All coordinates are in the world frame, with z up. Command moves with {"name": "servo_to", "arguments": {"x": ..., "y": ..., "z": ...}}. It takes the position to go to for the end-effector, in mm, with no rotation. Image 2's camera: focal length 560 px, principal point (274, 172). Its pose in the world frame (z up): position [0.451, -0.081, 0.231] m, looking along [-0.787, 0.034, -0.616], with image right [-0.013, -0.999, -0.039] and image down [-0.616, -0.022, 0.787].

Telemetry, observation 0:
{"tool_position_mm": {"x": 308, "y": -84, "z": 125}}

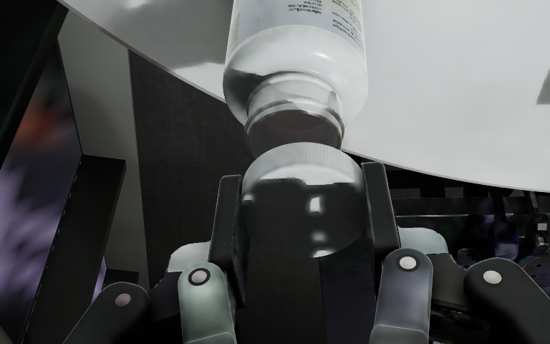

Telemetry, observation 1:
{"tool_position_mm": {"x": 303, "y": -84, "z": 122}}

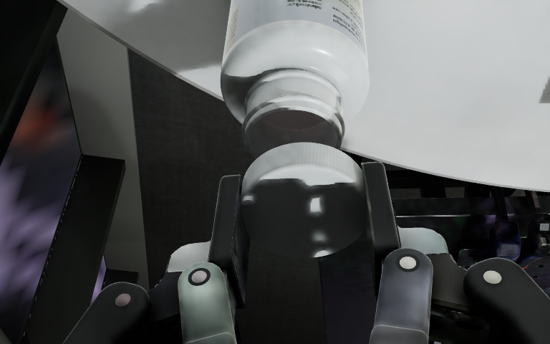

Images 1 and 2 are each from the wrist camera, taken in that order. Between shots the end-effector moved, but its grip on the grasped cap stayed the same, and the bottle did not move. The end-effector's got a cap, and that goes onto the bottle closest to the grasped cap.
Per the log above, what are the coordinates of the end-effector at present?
{"x": 303, "y": -84, "z": 122}
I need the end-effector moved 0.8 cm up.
{"name": "servo_to", "arguments": {"x": 303, "y": -84, "z": 130}}
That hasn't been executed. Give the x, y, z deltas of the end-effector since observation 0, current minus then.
{"x": -5, "y": 0, "z": -3}
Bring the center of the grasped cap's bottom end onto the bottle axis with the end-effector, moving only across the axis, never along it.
{"name": "servo_to", "arguments": {"x": 300, "y": -80, "z": 122}}
